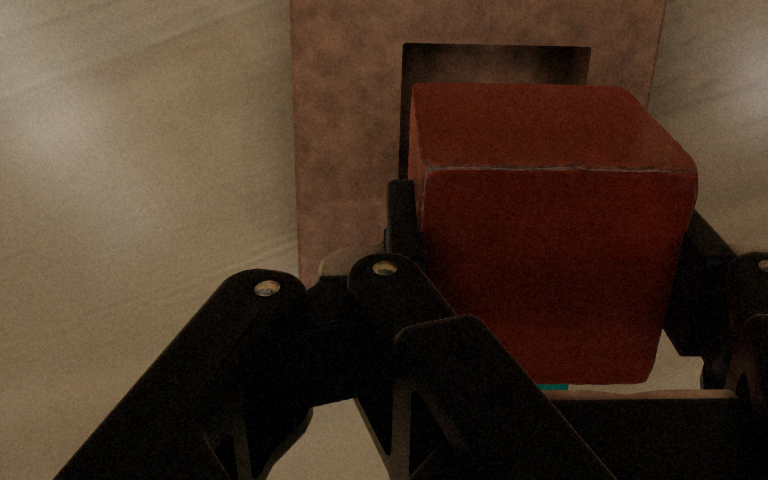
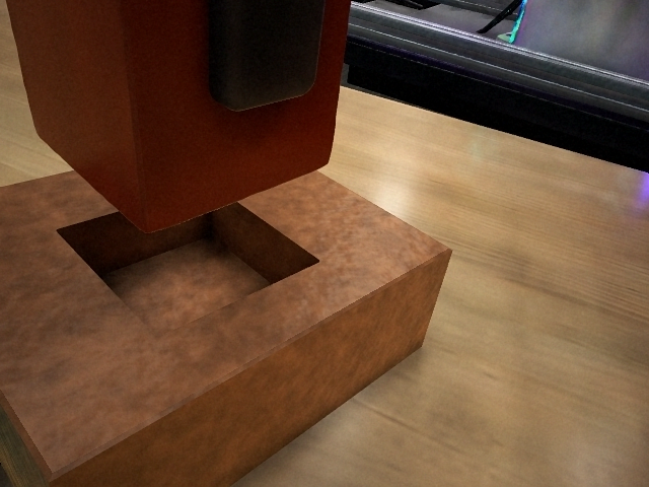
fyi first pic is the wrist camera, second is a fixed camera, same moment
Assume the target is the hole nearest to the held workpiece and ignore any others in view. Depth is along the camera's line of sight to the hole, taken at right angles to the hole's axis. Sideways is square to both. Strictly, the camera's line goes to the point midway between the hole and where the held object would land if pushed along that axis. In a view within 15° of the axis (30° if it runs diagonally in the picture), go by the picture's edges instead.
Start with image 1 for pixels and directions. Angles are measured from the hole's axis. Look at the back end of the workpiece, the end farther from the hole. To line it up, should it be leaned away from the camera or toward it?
Toward it
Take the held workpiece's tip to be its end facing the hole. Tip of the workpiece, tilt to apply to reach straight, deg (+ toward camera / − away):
-3.9°
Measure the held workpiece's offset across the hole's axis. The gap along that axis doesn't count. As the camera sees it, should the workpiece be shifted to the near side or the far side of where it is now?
the near side
